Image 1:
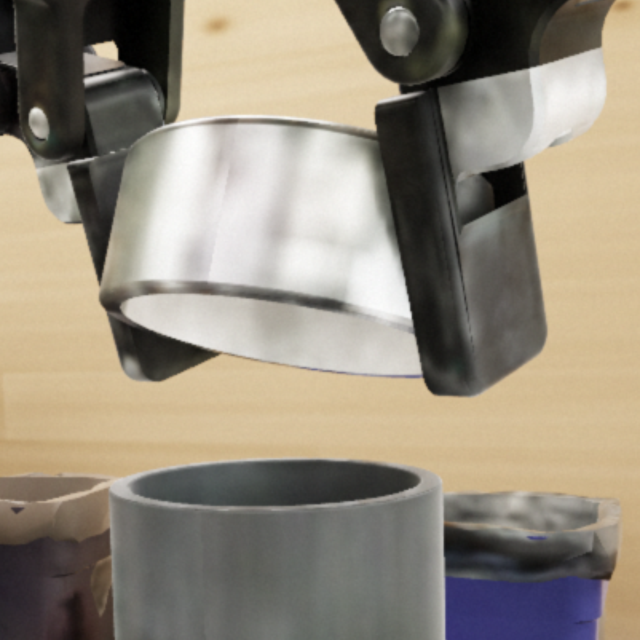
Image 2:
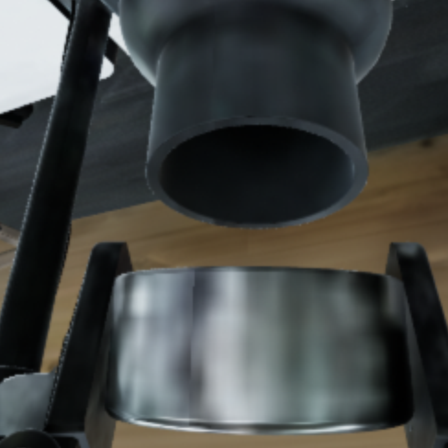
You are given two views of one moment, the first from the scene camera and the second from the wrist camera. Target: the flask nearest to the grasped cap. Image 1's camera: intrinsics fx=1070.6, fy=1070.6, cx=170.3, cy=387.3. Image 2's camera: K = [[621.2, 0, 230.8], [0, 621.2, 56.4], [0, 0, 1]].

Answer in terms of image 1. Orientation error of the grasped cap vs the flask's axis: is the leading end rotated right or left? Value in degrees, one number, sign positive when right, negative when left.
-12
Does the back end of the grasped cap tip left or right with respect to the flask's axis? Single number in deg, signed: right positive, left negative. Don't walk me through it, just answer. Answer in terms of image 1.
+12
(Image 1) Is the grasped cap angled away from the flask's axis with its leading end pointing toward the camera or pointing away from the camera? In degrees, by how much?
Toward, 12 degrees
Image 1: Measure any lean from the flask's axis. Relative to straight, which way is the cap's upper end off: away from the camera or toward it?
Its upper end is off away from the camera.
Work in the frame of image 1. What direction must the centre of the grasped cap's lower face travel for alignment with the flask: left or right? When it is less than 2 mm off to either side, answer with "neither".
Left
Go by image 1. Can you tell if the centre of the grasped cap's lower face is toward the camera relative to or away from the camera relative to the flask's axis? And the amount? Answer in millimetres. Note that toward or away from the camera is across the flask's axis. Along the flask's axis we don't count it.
Away, 2.5 mm
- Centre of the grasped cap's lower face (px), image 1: (285, 338)
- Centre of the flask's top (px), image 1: (273, 479)
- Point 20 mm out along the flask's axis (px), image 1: (268, 343)
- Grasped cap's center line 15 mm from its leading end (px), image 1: (302, 240)
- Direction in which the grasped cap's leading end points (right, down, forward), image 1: [-0.18, 0.98, -0.11]
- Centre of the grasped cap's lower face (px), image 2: (257, 280)
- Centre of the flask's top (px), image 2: (256, 180)
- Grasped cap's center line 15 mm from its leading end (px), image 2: (258, 364)
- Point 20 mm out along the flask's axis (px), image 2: (258, 271)
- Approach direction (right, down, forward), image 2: [0.01, -0.76, 0.65]
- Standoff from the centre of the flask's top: 20.5 mm
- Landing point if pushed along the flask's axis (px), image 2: (256, 188)
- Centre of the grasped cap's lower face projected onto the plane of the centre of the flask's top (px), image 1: (289, 476)
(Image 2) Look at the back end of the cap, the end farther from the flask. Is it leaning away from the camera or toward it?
Away
